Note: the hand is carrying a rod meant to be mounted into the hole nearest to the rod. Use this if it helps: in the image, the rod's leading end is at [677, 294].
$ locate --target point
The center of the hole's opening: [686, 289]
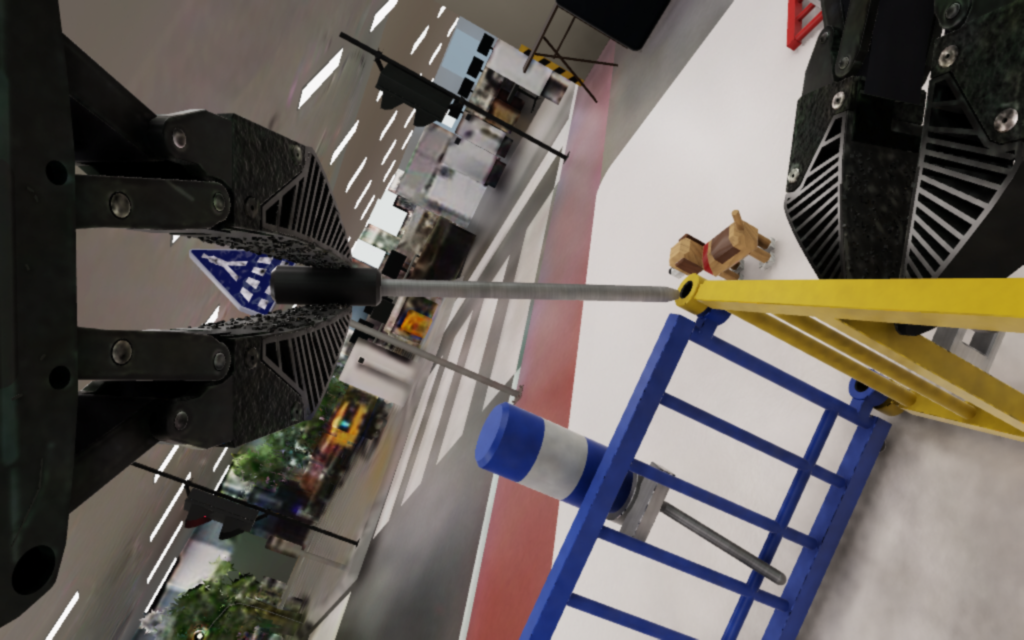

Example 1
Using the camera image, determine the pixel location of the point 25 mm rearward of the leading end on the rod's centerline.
[615, 293]
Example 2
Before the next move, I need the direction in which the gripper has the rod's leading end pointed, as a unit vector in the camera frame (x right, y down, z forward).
[0.98, 0.01, 0.20]
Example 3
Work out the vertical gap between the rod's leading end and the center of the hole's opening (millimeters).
2.2 mm
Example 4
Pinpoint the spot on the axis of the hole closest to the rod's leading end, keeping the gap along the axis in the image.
[681, 287]
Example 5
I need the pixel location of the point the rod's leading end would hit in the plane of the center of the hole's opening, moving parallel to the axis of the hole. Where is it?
[682, 297]
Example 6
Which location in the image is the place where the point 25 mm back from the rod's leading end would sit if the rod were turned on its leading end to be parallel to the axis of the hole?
[622, 265]
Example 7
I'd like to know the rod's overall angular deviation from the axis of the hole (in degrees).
24°
